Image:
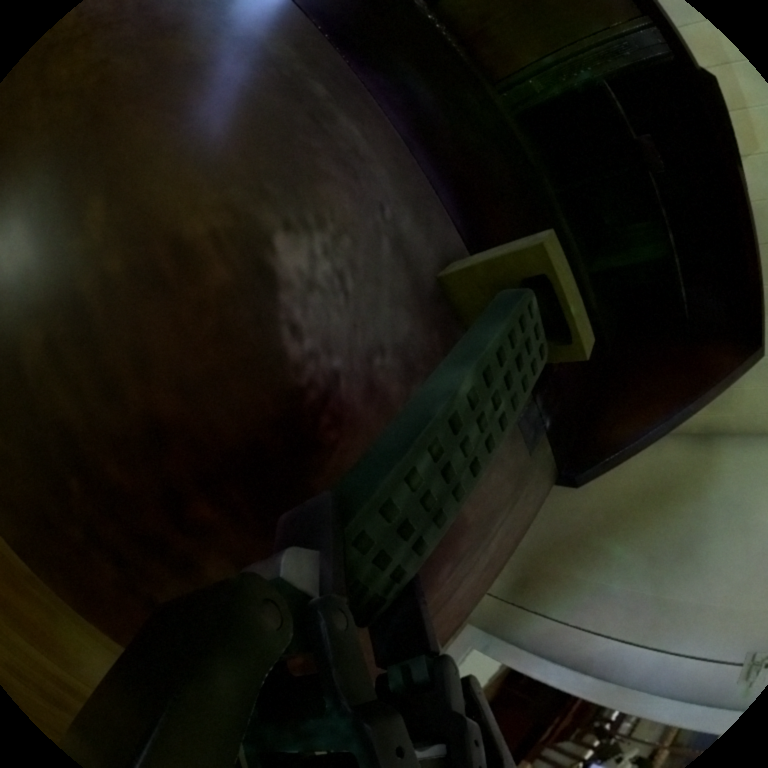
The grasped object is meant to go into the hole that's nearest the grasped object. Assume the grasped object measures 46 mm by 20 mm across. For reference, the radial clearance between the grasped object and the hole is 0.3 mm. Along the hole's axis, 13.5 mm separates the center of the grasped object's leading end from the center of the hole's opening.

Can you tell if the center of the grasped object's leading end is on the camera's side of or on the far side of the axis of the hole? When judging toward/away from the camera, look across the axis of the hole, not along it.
Far side
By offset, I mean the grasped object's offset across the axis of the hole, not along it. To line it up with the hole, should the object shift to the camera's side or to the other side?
the camera's side
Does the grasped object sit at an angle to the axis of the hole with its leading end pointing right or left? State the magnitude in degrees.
0.4° right
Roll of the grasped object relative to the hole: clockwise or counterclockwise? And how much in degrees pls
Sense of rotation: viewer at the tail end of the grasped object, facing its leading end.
9.2° clockwise
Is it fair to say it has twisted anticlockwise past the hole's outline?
No
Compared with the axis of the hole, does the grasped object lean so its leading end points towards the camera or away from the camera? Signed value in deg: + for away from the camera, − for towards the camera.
-0.3
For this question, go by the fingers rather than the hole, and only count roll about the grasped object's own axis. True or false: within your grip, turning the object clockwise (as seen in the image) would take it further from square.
True
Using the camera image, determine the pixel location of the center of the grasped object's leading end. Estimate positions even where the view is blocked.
(528, 321)
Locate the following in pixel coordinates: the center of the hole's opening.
(546, 312)
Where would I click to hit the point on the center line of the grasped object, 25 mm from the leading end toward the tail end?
(511, 347)
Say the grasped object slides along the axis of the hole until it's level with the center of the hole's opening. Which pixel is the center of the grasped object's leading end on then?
(535, 308)
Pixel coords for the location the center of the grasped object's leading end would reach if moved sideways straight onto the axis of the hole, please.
(539, 325)
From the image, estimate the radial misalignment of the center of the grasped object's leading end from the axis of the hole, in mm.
7
